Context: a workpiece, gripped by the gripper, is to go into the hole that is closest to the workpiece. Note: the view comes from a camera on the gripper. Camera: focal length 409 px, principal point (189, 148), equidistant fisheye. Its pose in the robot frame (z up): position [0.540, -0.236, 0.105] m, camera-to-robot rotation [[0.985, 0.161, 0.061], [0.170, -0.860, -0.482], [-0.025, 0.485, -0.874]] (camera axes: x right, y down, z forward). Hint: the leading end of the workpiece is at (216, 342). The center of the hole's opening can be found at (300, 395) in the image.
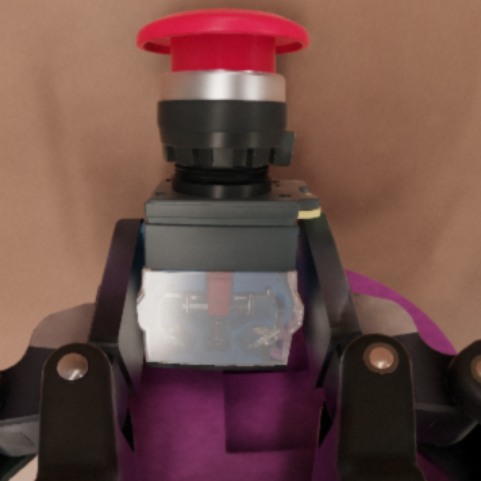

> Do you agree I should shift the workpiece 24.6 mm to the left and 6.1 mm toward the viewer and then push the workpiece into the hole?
No. That move goes the wrong way. Tilt the workpiece's tail end 7.8° to the right and 22.6° toward the viewer, pivoting on its leading end. Roll it 3.1° anticlockwise, as seen from its tail end. Shift the workpiece 24.6 mm to the right and 6.1 mm toward the viewer. Then guide it straight in.
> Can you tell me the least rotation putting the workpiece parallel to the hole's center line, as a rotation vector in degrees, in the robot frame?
[24, 4, -1]
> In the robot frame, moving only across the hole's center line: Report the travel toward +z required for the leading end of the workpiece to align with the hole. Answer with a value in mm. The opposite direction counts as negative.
13.3
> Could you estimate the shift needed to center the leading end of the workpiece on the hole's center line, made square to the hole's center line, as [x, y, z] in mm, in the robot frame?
[21.3, 3.4, 13.3]
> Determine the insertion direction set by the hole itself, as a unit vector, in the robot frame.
[0.16, -0.99, 0.00]
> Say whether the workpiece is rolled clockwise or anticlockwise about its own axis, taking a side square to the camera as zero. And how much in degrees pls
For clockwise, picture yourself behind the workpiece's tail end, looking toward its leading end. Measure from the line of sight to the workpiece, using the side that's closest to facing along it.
anticlockwise, 0.6°
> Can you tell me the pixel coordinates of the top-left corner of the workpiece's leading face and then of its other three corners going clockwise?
(161, 315), (272, 317), (285, 374), (146, 370)
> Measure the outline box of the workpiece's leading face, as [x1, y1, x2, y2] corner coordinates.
[146, 315, 285, 374]
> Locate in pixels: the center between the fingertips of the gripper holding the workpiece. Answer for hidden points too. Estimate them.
(218, 239)
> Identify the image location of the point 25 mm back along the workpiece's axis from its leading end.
(219, 254)
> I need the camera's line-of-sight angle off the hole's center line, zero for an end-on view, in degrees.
29.6°
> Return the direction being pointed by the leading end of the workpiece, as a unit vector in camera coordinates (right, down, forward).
[-0.01, 1.00, 0.09]
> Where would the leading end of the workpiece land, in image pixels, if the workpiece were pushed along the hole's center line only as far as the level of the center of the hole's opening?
(215, 355)
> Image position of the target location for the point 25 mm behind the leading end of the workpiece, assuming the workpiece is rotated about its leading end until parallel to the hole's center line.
(223, 279)
